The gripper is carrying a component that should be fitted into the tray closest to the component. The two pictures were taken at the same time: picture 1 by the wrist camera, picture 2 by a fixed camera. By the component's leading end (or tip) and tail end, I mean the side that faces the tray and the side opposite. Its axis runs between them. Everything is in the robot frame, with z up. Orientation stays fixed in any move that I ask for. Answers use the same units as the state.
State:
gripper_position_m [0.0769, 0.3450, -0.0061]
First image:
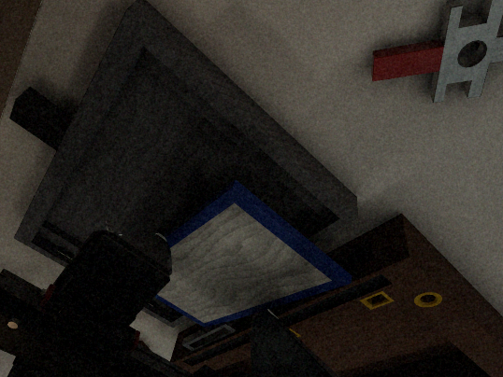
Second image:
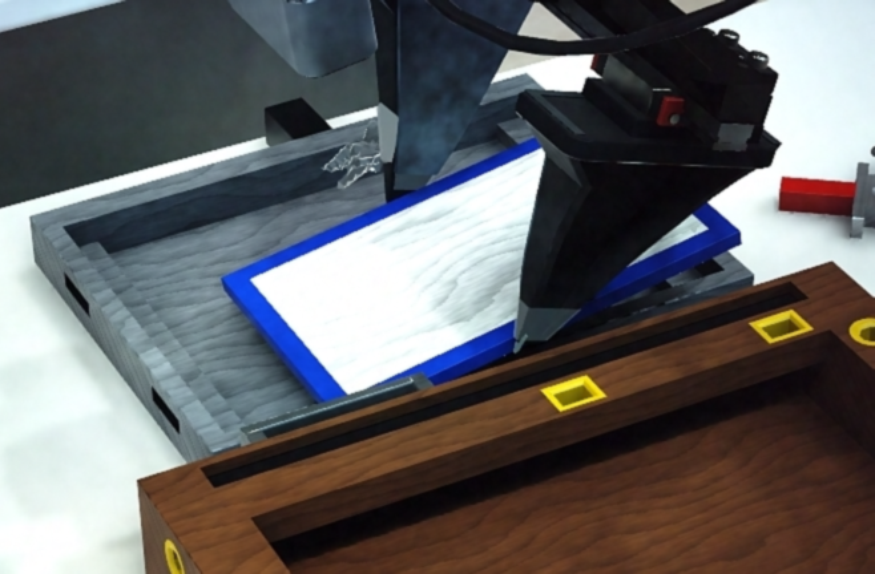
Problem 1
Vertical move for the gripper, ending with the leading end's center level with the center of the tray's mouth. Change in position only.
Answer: [0.0000, 0.0000, -0.0103]
